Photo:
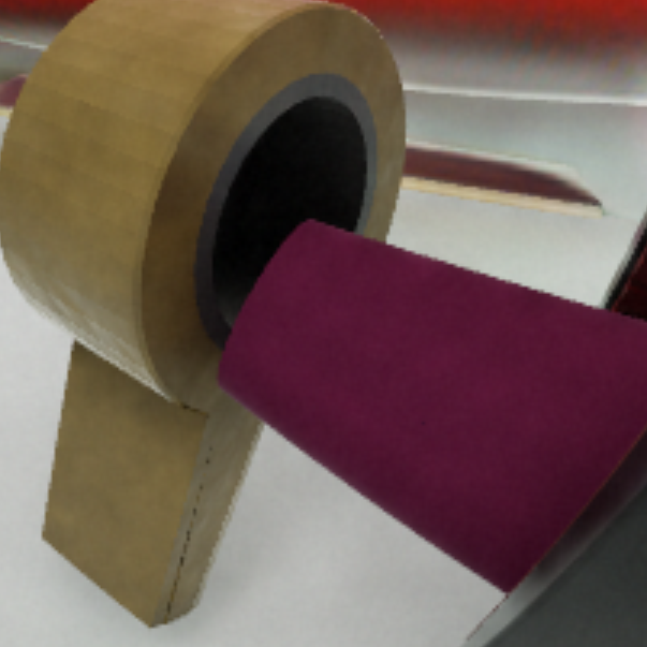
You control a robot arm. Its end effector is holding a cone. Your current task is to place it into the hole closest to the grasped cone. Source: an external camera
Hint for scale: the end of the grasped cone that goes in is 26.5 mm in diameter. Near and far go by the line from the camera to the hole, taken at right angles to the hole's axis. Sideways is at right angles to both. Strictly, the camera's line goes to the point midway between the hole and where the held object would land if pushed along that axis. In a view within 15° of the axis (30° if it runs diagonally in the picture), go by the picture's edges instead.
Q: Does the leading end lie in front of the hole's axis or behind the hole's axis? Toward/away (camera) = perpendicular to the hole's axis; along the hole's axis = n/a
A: In front

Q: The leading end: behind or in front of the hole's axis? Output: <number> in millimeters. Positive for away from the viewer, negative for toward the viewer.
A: -5

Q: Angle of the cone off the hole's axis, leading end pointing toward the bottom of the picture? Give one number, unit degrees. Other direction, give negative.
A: -4

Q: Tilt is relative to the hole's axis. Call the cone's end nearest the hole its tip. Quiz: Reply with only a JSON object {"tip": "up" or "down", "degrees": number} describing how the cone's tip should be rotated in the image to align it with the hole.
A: {"tip": "down", "degrees": 4}

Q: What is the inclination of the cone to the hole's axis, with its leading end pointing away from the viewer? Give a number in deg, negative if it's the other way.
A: -18

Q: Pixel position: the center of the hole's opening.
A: (298,220)

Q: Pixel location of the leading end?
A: (268,305)

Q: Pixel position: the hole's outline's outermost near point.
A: (231,184)

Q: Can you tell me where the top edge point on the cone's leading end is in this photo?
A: (314,218)

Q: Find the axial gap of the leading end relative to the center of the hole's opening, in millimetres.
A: 4 mm

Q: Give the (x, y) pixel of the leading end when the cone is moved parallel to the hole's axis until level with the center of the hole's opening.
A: (239,291)

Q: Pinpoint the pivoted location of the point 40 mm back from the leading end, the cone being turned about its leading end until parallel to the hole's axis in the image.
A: (609,450)
